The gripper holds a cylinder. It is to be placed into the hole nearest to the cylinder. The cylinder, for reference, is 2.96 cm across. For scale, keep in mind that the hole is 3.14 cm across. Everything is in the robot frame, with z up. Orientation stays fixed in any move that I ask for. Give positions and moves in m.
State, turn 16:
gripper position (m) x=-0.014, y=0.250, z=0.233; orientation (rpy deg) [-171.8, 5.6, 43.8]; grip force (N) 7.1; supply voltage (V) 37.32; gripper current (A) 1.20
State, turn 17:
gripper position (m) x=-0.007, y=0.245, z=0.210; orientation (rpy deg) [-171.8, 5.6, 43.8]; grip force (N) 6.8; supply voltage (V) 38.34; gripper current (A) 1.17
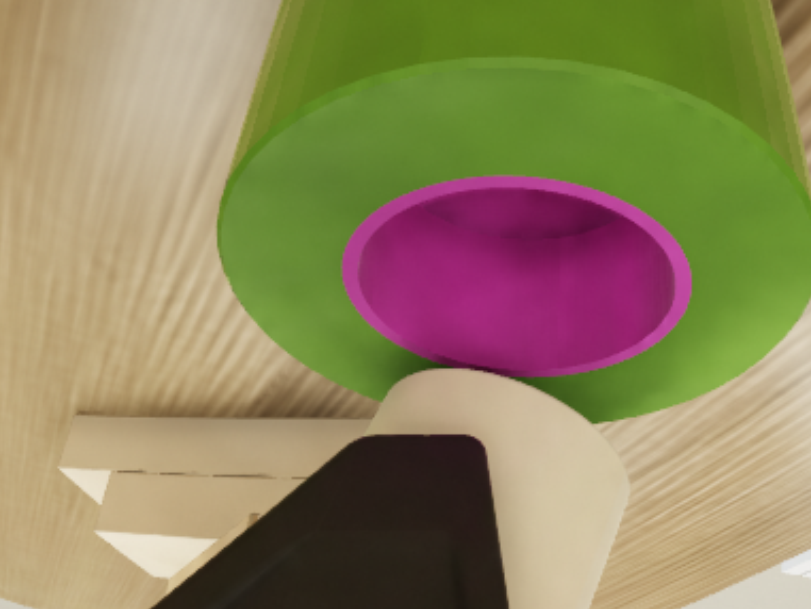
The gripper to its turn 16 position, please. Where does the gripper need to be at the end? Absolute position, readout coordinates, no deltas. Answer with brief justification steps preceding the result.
Now at x=-0.007, y=0.245, z=0.210
Move by x=-0.007, y=0.005, z=0.023
x: -0.007 - 0.007 = -0.014
y: 0.245 + 0.005 = 0.250
z: 0.210 + 0.023 = 0.233
Answer: x=-0.014, y=0.250, z=0.233
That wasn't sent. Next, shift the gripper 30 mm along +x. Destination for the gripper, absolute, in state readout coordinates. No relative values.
x=0.023, y=0.245, z=0.210
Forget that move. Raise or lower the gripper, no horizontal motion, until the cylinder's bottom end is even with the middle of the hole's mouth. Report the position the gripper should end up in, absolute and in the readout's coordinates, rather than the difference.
x=-0.007, y=0.245, z=0.202
